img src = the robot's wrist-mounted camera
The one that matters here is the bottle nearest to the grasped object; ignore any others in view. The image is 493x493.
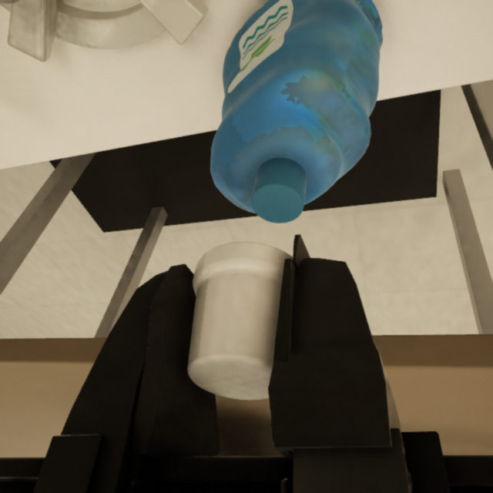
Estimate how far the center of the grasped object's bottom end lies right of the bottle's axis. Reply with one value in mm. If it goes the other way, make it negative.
-3.3
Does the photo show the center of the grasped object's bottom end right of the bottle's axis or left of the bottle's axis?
Left
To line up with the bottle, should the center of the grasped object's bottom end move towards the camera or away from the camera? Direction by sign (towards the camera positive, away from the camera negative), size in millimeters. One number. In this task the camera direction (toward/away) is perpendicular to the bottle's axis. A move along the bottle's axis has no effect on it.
-7.3
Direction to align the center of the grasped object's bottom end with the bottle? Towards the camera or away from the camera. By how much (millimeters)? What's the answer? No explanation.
7.3 mm away
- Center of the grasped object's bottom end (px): x=250, y=277
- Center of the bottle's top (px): x=276, y=205
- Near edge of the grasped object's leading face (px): x=256, y=240
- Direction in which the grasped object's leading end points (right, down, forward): [0.11, -0.74, 0.66]
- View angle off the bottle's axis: 42.9 deg
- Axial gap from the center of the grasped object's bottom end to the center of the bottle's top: 32.6 mm
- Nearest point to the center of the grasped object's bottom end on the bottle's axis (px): x=261, y=298
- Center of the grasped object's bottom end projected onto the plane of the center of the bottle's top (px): x=268, y=184
